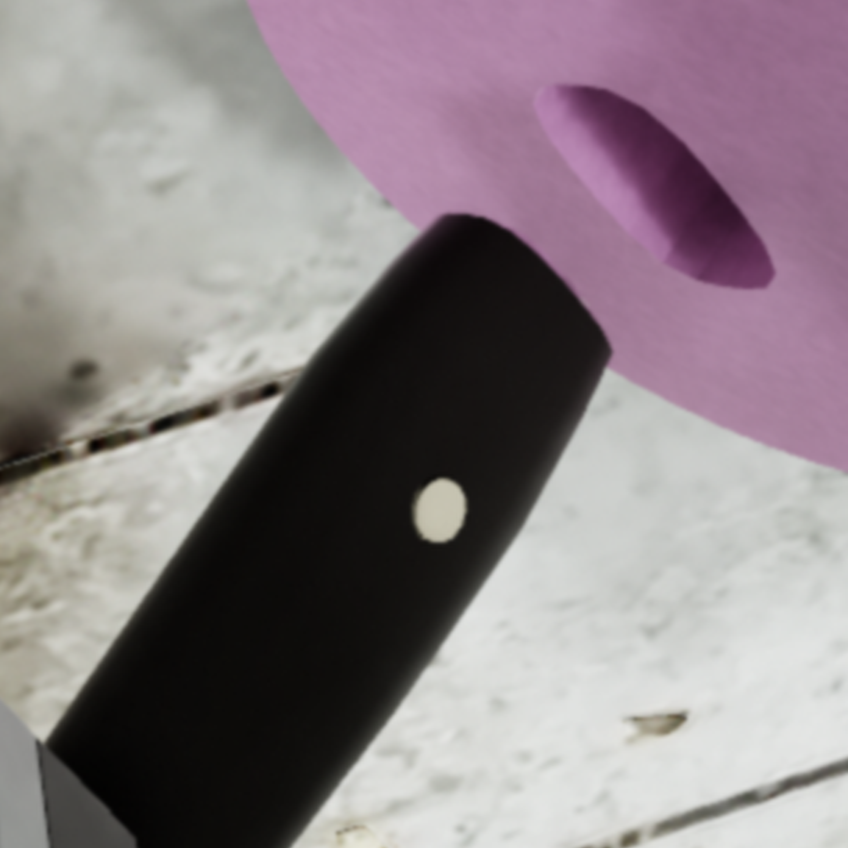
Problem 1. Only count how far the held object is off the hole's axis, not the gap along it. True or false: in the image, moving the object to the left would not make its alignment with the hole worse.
False
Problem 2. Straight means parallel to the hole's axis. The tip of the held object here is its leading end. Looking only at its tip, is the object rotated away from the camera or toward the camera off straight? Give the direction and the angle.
Away from the camera, 5°
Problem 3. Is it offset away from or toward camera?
Away
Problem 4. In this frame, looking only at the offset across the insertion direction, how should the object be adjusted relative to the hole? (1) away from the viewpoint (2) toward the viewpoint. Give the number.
2
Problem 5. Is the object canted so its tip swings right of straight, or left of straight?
Right
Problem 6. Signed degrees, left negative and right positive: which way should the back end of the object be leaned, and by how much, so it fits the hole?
+3°
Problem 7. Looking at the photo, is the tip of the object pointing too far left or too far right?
It's pointing too far right.
